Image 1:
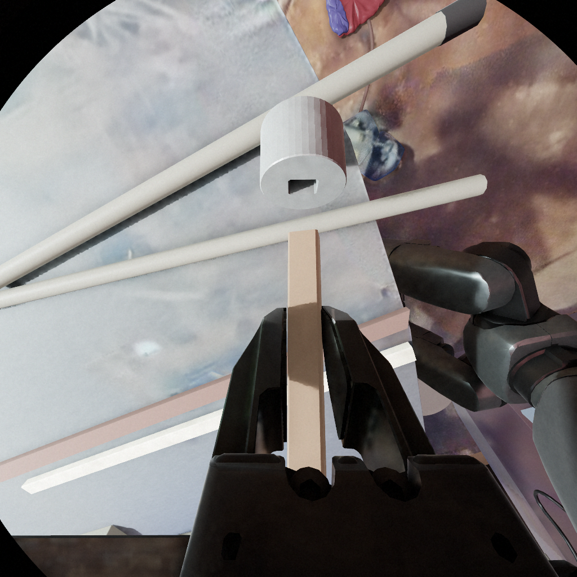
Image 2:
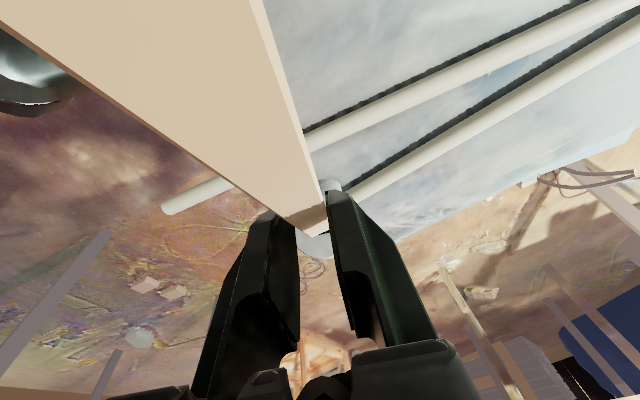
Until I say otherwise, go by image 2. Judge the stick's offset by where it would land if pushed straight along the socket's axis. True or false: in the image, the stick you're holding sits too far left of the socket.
False
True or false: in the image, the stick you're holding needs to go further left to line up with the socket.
True
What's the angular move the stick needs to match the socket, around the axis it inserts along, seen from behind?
13 degrees clockwise
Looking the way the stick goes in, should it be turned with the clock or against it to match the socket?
With it
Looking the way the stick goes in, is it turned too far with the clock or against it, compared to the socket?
Against it
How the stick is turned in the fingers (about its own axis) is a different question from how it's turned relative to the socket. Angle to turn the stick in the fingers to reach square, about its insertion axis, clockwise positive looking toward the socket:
+14°
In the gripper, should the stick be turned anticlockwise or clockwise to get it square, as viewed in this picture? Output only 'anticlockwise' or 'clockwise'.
clockwise
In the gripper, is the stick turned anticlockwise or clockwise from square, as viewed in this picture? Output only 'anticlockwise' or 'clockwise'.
anticlockwise
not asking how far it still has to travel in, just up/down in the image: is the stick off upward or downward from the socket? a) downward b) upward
a
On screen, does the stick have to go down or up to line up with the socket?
Up
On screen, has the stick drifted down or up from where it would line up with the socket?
Down
